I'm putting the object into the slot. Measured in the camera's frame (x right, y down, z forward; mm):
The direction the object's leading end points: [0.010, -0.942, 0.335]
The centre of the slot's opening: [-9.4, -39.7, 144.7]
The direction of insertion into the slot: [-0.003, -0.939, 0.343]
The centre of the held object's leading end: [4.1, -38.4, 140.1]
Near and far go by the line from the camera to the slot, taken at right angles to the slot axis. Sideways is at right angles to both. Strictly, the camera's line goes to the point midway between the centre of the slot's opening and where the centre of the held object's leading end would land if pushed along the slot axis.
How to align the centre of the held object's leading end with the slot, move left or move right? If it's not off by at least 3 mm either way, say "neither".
left
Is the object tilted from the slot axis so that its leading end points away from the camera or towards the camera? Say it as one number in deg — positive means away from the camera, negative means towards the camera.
-0.5
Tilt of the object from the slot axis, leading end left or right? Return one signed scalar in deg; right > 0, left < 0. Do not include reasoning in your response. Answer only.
0.8
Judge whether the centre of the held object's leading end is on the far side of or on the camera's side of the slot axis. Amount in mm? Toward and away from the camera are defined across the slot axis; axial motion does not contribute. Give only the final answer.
camera's side, 4.1 mm
